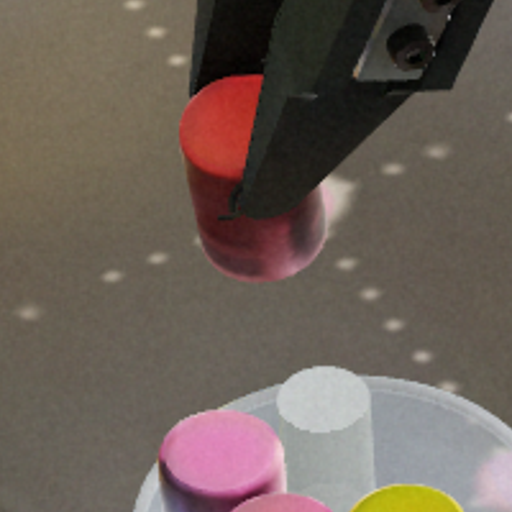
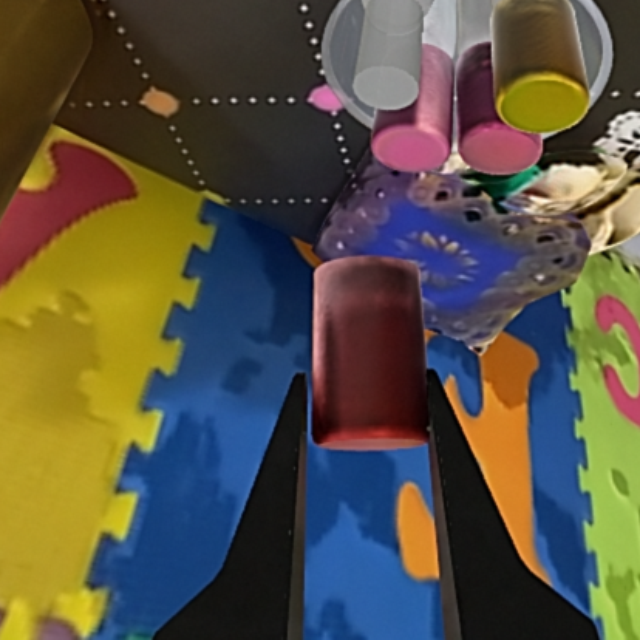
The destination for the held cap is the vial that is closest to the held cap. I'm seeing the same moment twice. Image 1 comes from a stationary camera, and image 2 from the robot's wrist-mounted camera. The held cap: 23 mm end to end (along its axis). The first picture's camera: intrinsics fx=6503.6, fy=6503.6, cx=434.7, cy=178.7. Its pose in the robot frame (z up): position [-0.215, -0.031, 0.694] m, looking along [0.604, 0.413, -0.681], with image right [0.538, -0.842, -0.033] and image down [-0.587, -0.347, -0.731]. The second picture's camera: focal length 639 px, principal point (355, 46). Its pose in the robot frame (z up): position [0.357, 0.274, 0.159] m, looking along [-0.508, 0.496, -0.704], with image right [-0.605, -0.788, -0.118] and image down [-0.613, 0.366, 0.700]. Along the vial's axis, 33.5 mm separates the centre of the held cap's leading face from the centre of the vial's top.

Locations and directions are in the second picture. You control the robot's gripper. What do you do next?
Swing the held cap's tail end 8.2° to the left and 7.1° nearer to the camera, pivoting on its leading end. Shift the held cap 6.6 mm nearer to the camera. Then guide it straight on.
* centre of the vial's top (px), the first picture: (323, 399)
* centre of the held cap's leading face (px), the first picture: (264, 230)
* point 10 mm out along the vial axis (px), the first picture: (320, 345)
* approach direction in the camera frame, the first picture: [0.03, 0.73, 0.68]
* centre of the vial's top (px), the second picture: (385, 88)
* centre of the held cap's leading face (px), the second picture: (366, 273)
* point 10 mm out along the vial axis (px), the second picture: (380, 130)
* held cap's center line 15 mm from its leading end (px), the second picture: (370, 377)
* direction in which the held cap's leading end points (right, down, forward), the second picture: [-0.02, -0.79, 0.61]
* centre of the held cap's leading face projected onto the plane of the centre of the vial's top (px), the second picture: (384, 111)
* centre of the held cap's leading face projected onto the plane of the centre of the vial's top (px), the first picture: (276, 412)
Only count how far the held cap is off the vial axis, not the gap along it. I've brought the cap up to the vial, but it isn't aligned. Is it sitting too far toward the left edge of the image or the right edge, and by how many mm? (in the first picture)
The left edge, 6.3 mm
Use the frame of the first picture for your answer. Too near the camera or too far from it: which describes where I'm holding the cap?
Too near the camera.
